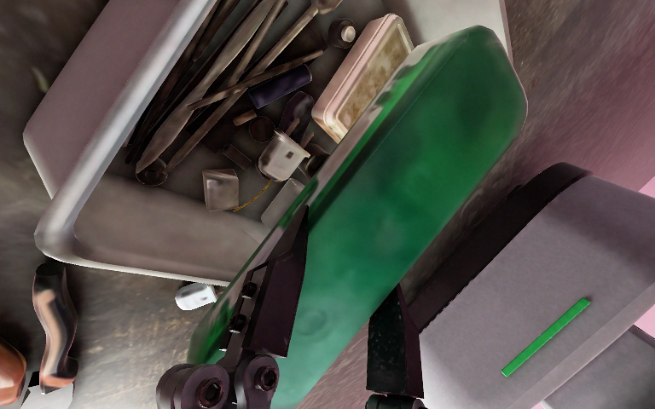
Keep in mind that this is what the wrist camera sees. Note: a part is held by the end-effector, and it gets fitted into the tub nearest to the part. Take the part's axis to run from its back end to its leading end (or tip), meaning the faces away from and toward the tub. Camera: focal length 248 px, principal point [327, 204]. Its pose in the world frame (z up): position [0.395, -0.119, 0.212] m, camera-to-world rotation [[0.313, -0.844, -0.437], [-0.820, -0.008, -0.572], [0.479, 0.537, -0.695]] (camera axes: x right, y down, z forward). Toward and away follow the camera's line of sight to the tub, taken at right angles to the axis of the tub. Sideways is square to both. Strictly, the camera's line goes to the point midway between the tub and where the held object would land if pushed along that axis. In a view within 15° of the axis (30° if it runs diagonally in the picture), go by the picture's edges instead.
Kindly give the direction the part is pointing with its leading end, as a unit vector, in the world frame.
[-0.20, -0.24, -0.95]
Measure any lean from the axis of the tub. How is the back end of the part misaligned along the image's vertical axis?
Tilted up
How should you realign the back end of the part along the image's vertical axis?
Tilt it down
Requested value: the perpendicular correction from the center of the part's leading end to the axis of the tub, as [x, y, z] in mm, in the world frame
[39.7, -6.6, 0.0]
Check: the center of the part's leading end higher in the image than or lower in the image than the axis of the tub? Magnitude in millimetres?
lower, 37.8 mm
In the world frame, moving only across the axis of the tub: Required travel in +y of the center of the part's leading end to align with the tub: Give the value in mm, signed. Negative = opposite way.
-6.6
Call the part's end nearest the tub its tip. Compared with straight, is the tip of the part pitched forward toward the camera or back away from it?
The tip is pitched back away from the camera.
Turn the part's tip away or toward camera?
toward
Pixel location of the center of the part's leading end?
[334, 222]
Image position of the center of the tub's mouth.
[340, 140]
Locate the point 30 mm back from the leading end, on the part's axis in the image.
[356, 248]
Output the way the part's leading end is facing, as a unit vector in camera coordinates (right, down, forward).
[-0.32, -0.34, 0.89]
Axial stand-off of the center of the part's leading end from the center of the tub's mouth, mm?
29.4 mm
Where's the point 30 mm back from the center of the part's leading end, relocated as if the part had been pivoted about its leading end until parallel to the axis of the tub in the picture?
[364, 258]
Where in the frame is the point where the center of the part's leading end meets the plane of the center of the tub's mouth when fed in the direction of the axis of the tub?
[312, 196]
